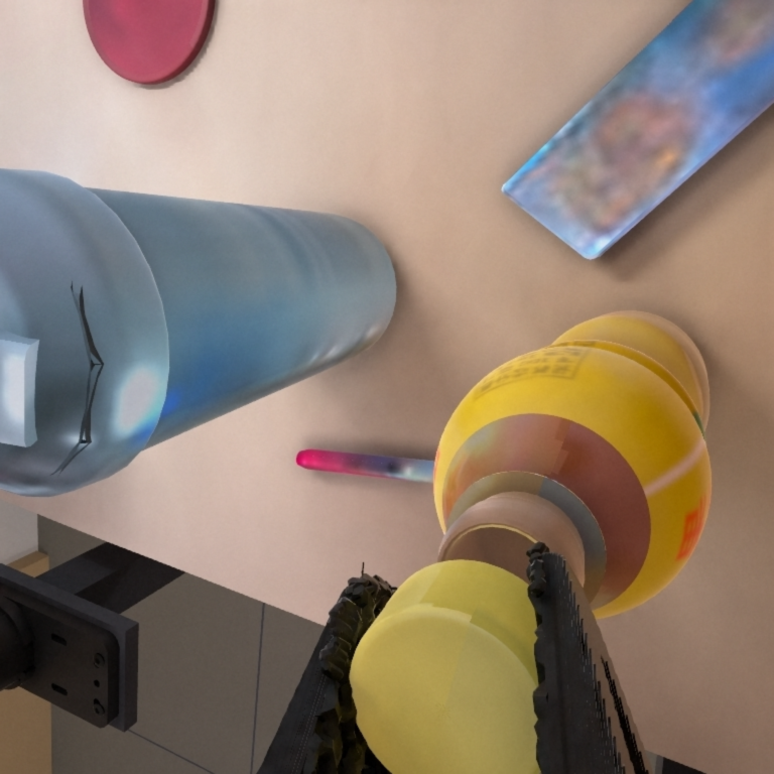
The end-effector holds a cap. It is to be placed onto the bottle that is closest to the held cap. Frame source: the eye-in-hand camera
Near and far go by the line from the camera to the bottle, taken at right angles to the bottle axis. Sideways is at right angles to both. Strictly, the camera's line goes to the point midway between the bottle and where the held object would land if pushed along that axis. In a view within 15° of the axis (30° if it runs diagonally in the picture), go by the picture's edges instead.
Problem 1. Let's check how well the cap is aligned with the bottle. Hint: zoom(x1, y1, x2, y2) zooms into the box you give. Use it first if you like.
zoom(290, 414, 650, 774)
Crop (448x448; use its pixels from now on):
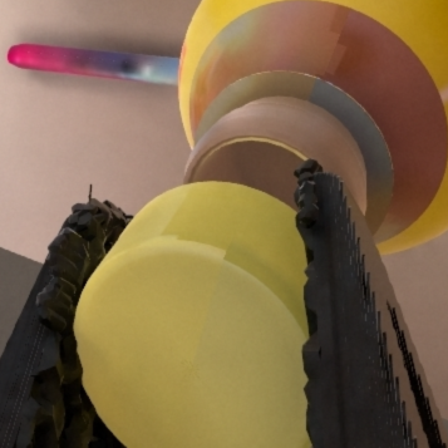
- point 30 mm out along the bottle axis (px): [189, 324]
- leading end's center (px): [228, 294]
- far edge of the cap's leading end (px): [175, 379]

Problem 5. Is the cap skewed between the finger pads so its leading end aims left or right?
right

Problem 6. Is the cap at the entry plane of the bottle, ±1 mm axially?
no

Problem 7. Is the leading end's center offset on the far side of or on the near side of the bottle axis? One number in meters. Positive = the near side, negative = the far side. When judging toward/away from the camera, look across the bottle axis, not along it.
-0.0019

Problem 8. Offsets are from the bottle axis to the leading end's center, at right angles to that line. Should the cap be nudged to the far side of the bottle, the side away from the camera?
No

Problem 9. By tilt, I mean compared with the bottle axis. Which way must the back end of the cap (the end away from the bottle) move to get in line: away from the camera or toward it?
Away from the camera

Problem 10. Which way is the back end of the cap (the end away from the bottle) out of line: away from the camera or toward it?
Toward it
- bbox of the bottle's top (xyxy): [181, 130, 347, 291]
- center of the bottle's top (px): [261, 211]

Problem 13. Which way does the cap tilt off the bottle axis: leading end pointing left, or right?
left

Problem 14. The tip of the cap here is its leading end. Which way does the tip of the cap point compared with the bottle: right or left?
Left
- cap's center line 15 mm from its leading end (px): [195, 359]
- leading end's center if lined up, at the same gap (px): [221, 274]
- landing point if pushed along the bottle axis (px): [267, 229]
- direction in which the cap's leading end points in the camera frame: [0.36, -0.14, 0.92]
